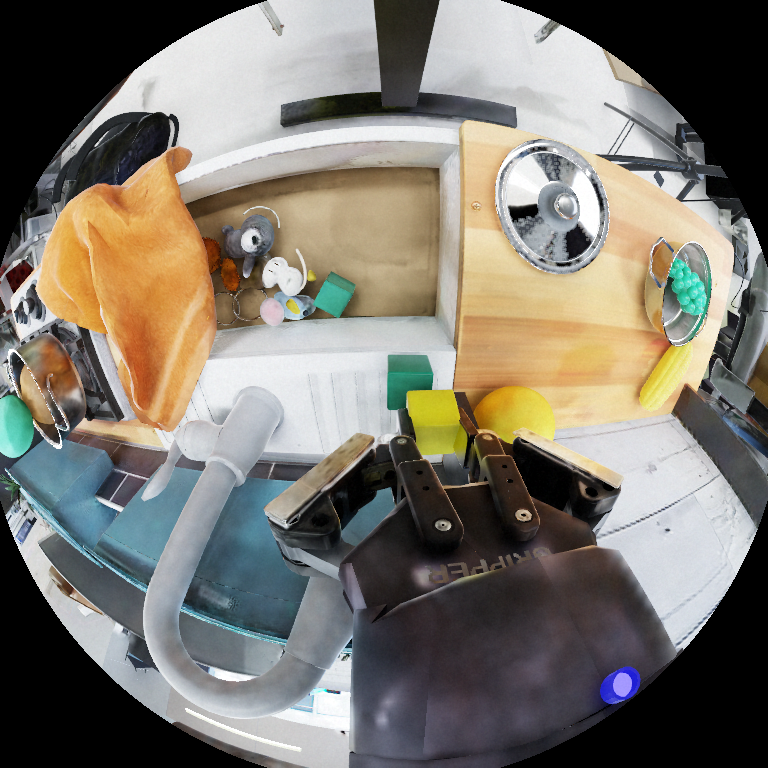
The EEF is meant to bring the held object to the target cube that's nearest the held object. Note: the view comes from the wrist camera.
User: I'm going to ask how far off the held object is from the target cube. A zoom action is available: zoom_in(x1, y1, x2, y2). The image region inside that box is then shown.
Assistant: zoom_in(350, 330, 510, 490)
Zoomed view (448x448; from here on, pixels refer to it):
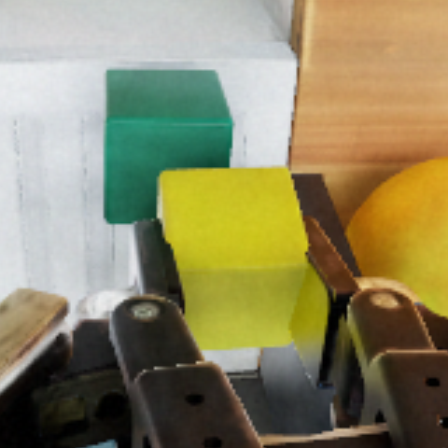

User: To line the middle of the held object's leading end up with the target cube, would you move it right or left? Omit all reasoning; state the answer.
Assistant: Left

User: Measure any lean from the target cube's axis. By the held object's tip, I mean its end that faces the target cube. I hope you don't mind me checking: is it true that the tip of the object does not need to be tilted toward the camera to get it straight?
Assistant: Yes

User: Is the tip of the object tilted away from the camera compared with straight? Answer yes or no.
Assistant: no

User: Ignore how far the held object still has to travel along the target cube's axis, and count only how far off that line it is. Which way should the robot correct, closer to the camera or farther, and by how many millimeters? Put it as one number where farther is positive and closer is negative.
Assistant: -8.7 mm

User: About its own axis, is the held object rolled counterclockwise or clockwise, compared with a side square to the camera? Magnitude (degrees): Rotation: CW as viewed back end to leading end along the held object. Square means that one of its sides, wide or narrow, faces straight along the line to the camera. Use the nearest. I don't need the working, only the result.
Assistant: Clockwise, 11°
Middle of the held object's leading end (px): [219, 211]
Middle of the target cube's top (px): [168, 177]
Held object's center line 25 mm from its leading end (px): [233, 297]
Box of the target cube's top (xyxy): [103, 121, 236, 227]
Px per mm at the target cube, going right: 4.3
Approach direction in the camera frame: [0.01, -0.52, 0.85]
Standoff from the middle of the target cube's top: 5.0 mm
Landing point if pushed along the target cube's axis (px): [216, 199]
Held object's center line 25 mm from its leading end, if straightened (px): [234, 282]
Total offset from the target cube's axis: 13.5 mm
